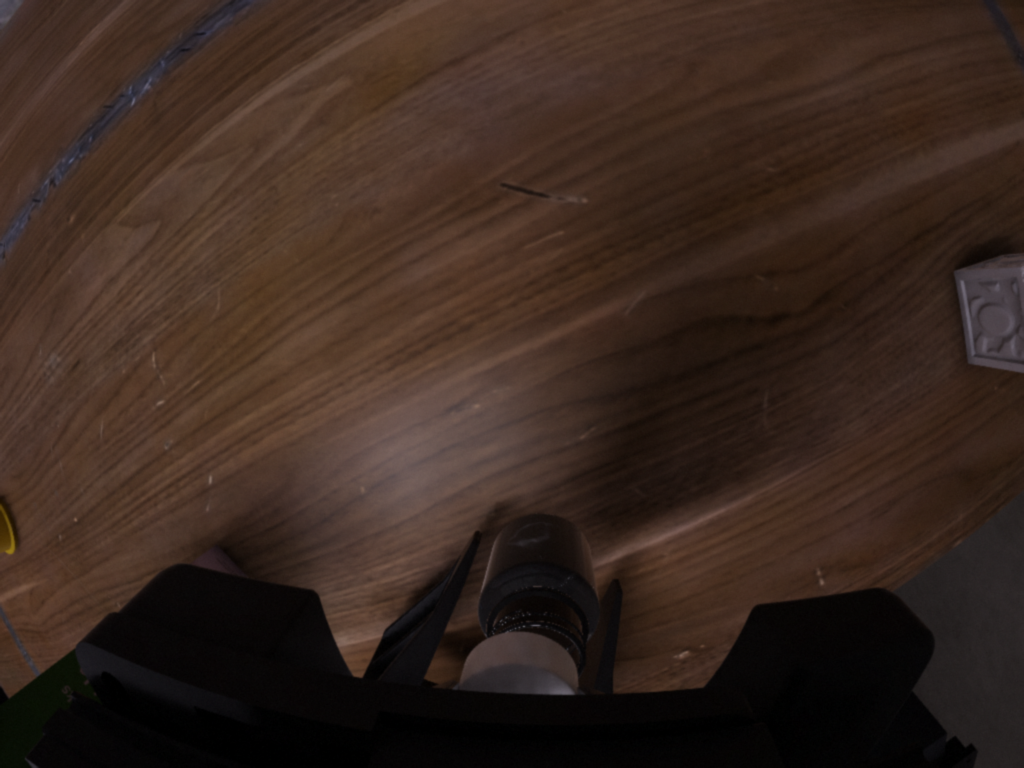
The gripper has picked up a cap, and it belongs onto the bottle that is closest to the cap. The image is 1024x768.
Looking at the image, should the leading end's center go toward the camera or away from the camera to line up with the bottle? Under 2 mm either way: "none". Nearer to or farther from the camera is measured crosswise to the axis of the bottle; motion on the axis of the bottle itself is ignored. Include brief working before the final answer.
Leading end at (520, 677), bottle at (535, 662)
Gap along the axis ≈ 4.0 mm
Pushed straight on, it lands at (520, 670)
Its miss has a component of 8.6 px away from the camera
Scale that way ≈ 2.19 px/mm
Offset = 8.6 / 2.19 = 3.9 mm
Answer: Toward

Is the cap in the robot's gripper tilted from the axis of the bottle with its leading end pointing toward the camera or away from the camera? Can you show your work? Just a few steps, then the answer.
Leading end at (520, 677)
10 mm back along its center line: (518, 695)
If it were straight, that would be at (518, 698)
The difference has a component of 2.2 px toward the camera
At about 2.19 px/mm, that's 2.2 / 2.19 = 1.0 mm
Its rear end leans asin(1.0 / 10) = 6° that way, so its leading end points away from the camera
Answer: Away

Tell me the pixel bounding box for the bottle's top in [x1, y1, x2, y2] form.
[485, 623, 586, 697]

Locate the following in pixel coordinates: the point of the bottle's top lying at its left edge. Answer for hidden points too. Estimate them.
(485, 658)

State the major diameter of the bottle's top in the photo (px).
101 px

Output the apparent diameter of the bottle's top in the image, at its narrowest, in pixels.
74 px

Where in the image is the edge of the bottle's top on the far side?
(532, 697)

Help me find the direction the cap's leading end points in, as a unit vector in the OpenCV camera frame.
[0.07, -0.03, 1.00]

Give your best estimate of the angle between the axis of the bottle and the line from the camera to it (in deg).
40 deg

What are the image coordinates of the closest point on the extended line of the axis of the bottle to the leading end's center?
(535, 670)

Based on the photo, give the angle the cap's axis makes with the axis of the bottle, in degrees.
6 deg
